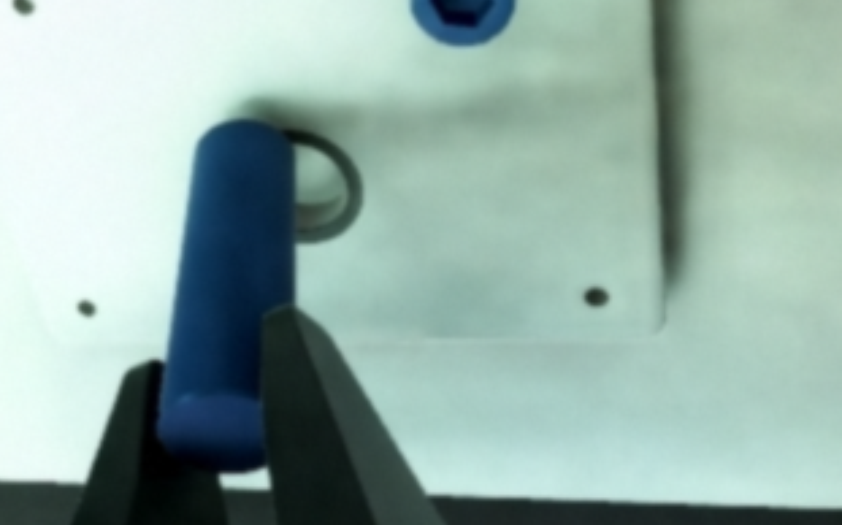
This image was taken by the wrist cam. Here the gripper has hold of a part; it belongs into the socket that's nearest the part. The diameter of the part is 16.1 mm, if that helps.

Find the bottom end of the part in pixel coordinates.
(245, 157)
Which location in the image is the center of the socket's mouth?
(295, 188)
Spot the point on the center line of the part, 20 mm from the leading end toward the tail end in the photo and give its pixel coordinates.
(238, 250)
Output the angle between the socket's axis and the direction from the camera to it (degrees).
36
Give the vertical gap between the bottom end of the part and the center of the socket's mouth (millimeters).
4.7
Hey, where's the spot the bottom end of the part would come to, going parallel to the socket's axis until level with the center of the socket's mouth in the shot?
(251, 142)
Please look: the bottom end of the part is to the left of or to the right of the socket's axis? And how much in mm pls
9.4 mm left
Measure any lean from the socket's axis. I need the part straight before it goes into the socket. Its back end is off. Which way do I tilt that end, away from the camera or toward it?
Toward the camera.
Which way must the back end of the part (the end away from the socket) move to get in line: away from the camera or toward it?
Toward it
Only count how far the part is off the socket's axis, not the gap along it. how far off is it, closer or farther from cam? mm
closer, 5.5 mm
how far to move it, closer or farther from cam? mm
farther, 5.5 mm
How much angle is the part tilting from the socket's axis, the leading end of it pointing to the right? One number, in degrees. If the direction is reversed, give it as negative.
-12
